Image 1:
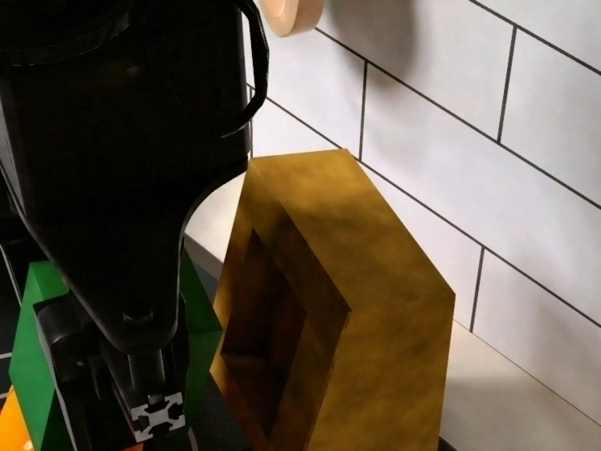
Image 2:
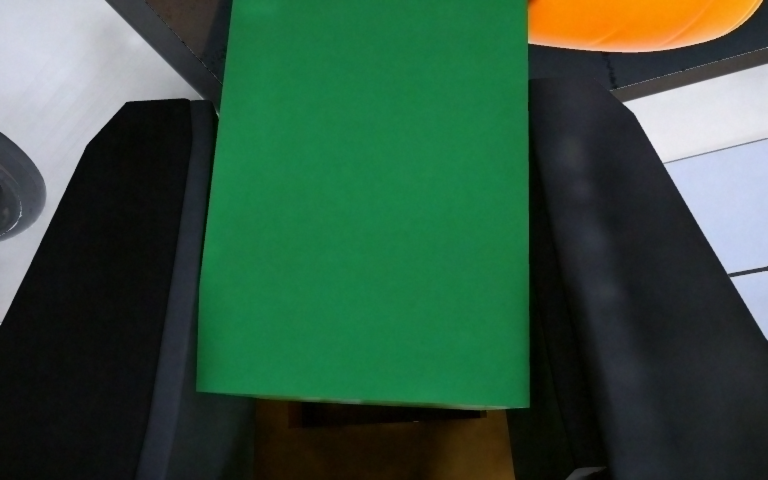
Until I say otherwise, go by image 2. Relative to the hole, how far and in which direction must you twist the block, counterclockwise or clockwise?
Twist it 6° counterclockwise.
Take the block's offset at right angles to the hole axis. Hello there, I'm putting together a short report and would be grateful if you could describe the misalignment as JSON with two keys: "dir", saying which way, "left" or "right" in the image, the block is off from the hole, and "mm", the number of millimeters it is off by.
{"dir": "right", "mm": 1.8}
